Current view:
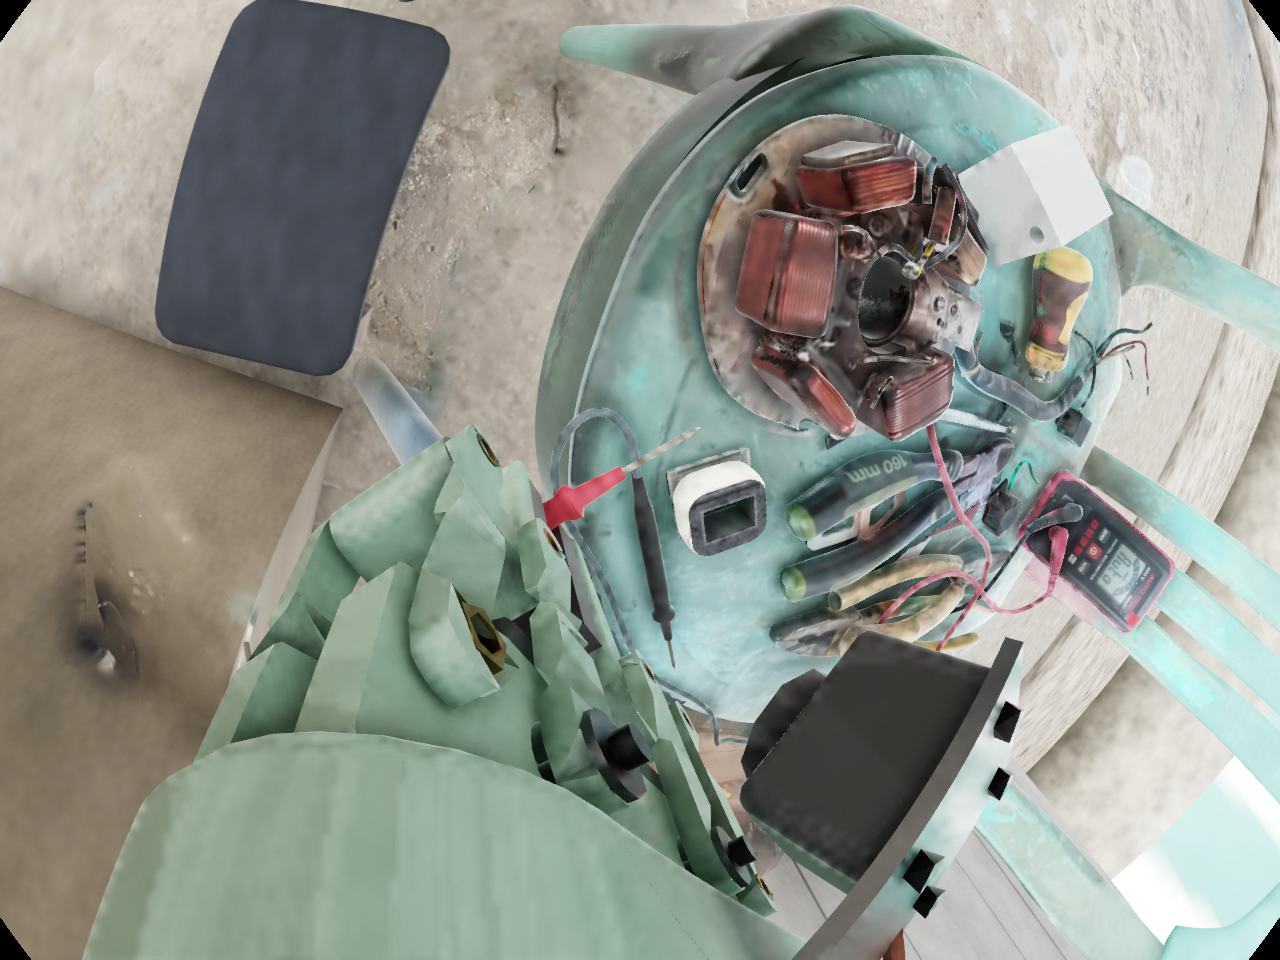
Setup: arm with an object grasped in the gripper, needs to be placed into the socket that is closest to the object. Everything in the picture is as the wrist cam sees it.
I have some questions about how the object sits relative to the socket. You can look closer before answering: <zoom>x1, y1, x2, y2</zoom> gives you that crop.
<zoom>470, 0, 1210, 740</zoom>
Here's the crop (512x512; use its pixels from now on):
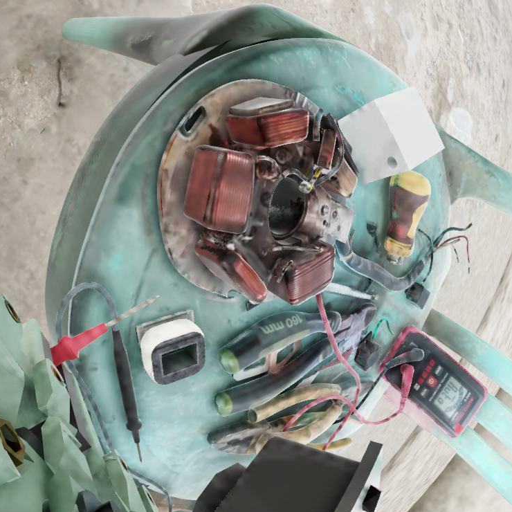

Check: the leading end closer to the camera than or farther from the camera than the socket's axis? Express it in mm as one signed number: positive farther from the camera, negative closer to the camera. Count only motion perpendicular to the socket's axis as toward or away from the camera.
0

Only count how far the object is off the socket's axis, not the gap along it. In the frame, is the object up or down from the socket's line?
It's up from the line in the frame.

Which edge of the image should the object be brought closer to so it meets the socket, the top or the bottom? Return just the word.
bottom

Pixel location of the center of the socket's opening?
(392, 162)

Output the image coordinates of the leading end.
(159, 295)

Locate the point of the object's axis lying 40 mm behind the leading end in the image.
(70, 347)

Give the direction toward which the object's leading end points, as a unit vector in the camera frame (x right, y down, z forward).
[0.86, -0.51, 0.00]

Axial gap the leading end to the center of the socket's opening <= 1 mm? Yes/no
No

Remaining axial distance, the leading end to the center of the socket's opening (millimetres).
153 mm

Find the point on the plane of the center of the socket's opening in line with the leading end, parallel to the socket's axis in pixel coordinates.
(391, 160)

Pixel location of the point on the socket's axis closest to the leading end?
(161, 297)

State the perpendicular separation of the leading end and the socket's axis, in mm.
1 mm
